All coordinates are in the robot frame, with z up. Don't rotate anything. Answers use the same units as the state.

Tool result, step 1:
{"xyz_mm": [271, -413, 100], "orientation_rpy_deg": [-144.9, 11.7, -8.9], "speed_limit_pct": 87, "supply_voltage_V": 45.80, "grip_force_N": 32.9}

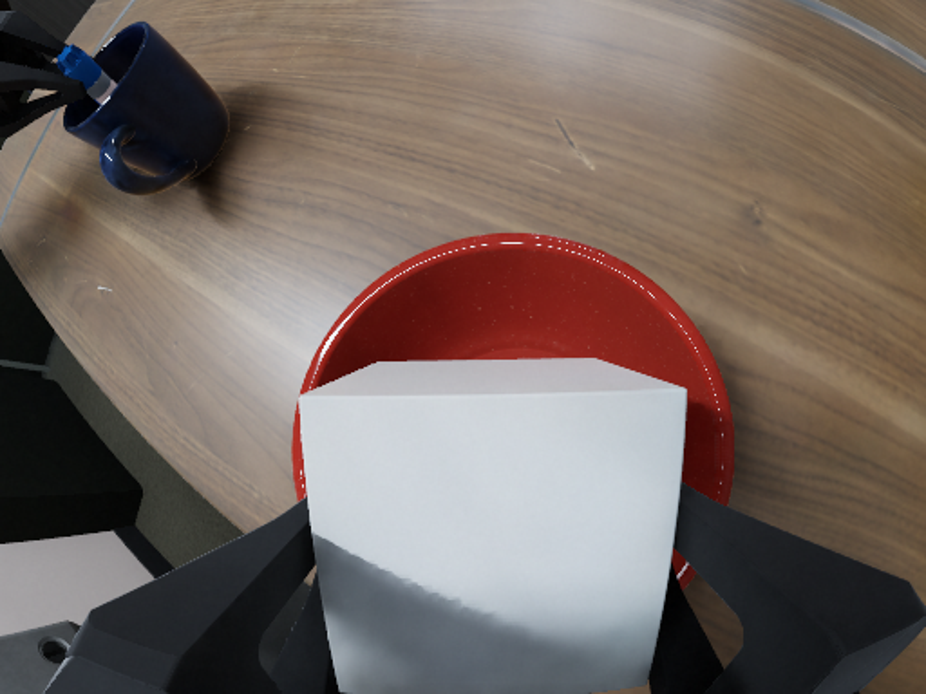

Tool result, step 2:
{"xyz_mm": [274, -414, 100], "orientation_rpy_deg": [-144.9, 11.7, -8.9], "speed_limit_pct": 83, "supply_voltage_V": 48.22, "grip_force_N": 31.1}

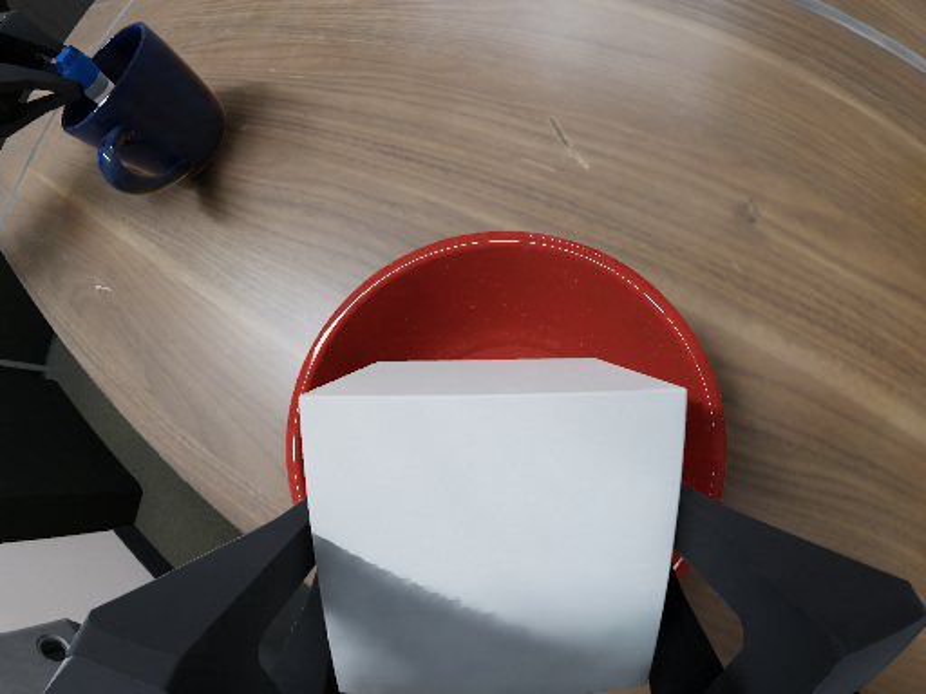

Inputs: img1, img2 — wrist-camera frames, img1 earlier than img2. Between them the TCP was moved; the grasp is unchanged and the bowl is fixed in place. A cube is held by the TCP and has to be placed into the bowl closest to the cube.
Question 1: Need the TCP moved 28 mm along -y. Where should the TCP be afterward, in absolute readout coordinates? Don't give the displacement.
[274, -442, 100]
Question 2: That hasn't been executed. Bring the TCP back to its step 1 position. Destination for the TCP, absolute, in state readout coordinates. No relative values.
[271, -413, 100]
